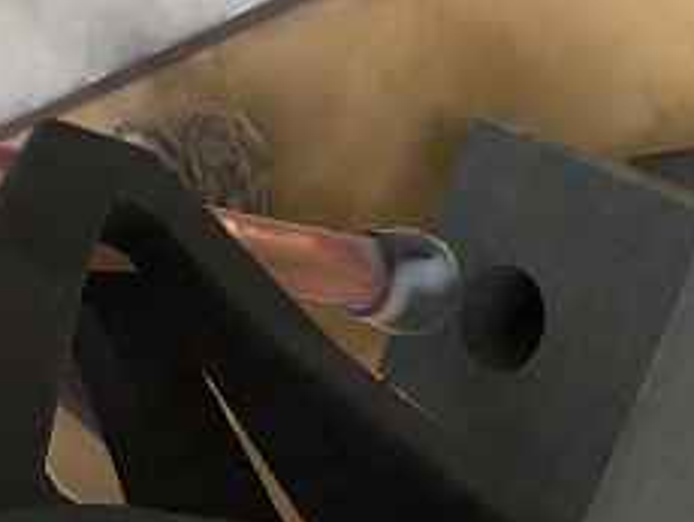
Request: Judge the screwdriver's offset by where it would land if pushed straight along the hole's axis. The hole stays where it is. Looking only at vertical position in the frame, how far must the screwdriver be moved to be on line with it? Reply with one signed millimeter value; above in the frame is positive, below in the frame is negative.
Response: -2.4 mm
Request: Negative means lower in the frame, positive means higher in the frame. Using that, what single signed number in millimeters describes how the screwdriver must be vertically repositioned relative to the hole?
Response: -2.4 mm
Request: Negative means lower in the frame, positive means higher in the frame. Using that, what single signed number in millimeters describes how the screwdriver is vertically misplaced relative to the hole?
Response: +2.4 mm
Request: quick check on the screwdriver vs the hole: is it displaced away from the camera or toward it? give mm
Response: away from the camera, 4.1 mm
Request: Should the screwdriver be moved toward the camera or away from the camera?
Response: toward the camera
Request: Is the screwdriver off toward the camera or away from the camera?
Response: away from the camera
